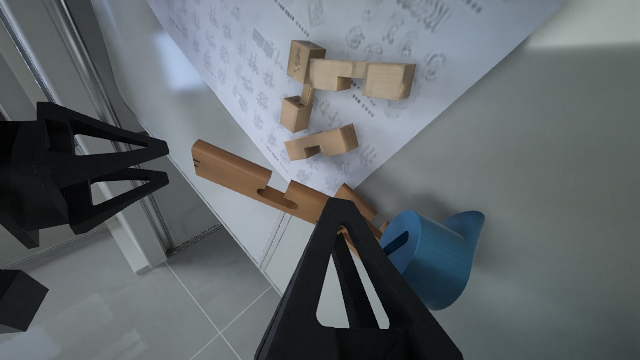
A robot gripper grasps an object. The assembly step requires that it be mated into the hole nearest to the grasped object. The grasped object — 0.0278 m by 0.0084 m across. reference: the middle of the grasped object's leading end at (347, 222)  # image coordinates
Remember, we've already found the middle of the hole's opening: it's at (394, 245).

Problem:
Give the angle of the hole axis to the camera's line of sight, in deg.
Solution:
65 deg

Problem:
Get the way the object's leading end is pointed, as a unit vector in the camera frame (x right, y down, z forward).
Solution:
[0.91, 0.40, 0.11]

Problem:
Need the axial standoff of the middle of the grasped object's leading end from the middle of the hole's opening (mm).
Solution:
31.9 mm

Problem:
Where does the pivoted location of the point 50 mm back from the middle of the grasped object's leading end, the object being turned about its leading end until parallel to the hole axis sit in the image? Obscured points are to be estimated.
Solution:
(272, 183)

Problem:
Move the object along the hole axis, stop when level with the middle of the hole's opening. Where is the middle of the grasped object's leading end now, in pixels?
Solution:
(393, 246)

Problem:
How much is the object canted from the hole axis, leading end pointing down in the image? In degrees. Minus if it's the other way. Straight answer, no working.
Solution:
-4

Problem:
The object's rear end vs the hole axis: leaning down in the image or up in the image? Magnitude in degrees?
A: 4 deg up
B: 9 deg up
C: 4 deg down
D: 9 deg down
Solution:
C

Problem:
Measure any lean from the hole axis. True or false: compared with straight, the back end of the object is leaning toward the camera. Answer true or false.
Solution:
true

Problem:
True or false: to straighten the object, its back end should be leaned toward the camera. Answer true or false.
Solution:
false

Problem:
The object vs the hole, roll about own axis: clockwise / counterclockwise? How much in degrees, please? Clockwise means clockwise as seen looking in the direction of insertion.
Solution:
clockwise, 8 deg

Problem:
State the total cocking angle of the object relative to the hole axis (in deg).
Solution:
6 deg
